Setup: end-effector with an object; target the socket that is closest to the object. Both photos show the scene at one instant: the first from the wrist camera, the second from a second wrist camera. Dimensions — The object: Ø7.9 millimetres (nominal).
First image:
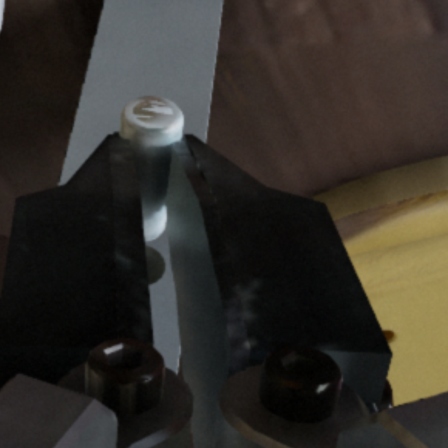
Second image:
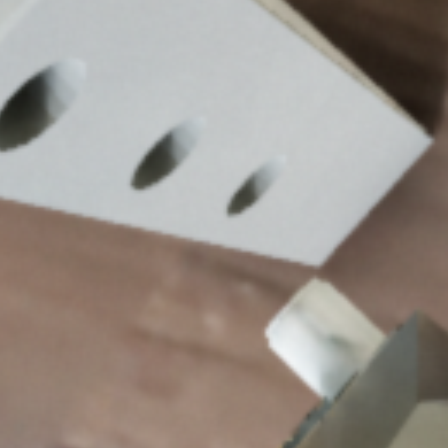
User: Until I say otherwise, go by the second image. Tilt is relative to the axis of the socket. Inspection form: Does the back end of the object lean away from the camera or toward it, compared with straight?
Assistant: The back end leans 5° away from the camera.
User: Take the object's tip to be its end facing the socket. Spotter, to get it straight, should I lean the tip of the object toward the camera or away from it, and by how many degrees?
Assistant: Away from the camera, 5°
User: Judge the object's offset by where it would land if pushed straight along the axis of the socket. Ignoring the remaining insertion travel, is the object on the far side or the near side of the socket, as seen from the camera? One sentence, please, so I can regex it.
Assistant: It is on the near side.
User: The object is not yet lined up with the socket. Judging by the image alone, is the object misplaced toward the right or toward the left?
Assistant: Toward the left
